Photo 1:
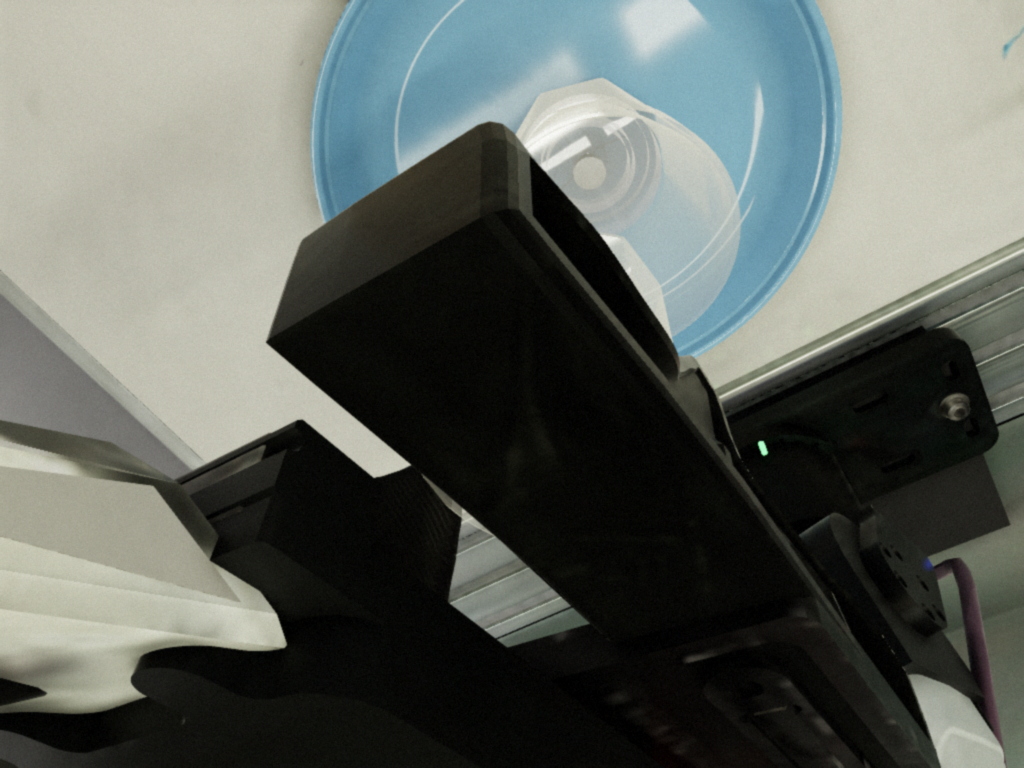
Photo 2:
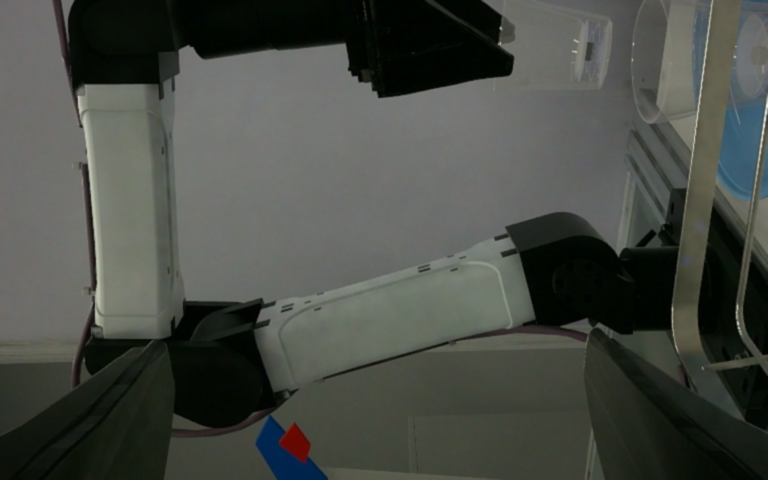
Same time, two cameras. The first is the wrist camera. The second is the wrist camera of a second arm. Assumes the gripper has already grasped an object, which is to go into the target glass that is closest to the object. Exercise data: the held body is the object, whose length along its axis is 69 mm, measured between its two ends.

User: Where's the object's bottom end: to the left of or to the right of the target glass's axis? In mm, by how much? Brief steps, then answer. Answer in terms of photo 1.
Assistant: Leading end at (579, 299), target glass at (607, 244)
Gap along the axis ≈ 25.5 mm
Pushed straight in, it lands at (573, 261)
Its miss has a component of 36.9 px left
Scale that way ≈ 3.24 px/mm
Offset = 36.9 / 3.24 = 11.4 mm
Final answer: Left, 11.4 mm
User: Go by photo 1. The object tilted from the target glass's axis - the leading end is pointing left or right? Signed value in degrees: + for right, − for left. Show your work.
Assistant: Leading end at (579, 299)
10 mm back along its center line: (575, 316)
If it were straight, that would be at (581, 316)
The difference has a component of 6.3 px left
At about 3.64 px/mm, that's 6.3 / 3.64 = 1.7 mm
Its rear end leans asin(1.7 / 10) = 10° that way, so its leading end points right
Final answer: 10
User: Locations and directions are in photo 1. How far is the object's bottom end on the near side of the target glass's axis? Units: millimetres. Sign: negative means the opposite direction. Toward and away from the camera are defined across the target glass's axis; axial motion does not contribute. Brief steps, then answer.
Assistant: Photo 1: leading end at (579, 299), target glass at (607, 244)
Photo 2: leading end at (605, 53), target glass at (649, 59)
Let g be the gap along the axis, d the offset away from photo 1's camera, and s the offset to the right in photo 1
s ≈ -11.4 mm
In photo 1 it looks 13.0 mm out along the axis: 0.41 g + 0.91 d + 0.05 s = 13.0
In photo 2 it looks 27.6 mm out along the axis: 0.96 g + 0.18 d - 0.22 s = 27.6
Solving: g = 25.5 mm, d = 3.4 mm
Final answer: -3.4
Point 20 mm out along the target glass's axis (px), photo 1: (614, 272)
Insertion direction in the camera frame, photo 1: [0.00, -0.55, 0.84]
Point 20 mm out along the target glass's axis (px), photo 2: (618, 60)
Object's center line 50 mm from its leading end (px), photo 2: (527, 45)
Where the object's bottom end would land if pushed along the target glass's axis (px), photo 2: (644, 51)
